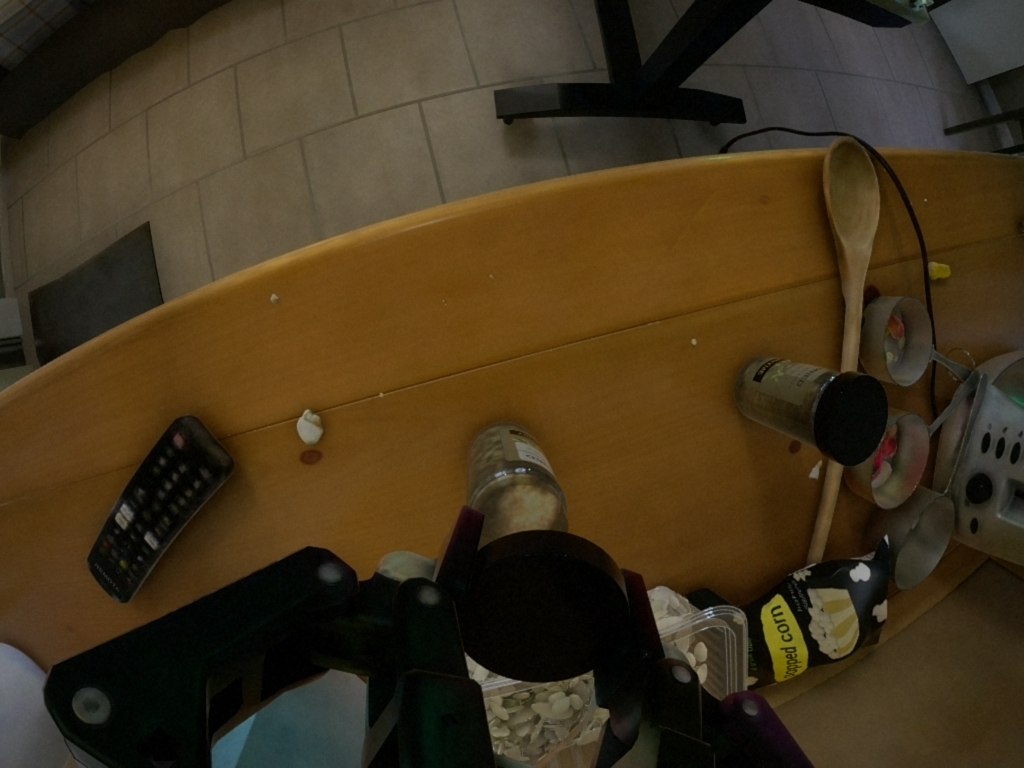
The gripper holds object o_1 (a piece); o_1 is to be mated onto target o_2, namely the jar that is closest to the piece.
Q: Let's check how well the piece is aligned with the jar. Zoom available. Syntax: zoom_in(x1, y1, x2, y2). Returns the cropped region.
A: zoom_in(380, 360, 720, 700)
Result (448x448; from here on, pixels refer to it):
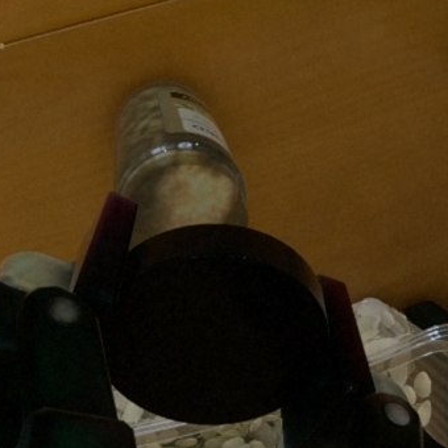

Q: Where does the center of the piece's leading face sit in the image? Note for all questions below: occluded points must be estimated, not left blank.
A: x=212, y=315

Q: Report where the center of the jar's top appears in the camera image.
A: x=184, y=223

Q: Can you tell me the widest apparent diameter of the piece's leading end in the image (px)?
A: 222

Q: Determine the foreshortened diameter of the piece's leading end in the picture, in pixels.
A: 169

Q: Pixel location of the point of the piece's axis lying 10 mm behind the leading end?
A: x=211, y=349

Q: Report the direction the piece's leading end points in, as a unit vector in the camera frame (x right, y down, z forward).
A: [0.07, -0.22, 0.97]

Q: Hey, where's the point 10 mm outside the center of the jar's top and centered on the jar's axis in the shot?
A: x=189, y=241

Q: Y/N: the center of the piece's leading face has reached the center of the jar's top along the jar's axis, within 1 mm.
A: no

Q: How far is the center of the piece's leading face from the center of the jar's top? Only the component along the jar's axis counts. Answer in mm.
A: 53.8 mm

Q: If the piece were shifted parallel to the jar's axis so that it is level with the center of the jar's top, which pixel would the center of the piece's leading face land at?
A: x=183, y=200

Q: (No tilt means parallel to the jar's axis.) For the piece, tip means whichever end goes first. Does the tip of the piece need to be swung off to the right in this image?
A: No.

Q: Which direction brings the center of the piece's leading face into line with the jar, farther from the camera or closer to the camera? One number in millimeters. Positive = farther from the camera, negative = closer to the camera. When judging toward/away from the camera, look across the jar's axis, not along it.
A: 7.2

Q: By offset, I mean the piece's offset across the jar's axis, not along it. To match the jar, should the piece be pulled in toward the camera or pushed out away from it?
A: Pushed out

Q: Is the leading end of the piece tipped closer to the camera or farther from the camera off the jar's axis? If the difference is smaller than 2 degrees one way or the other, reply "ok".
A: ok
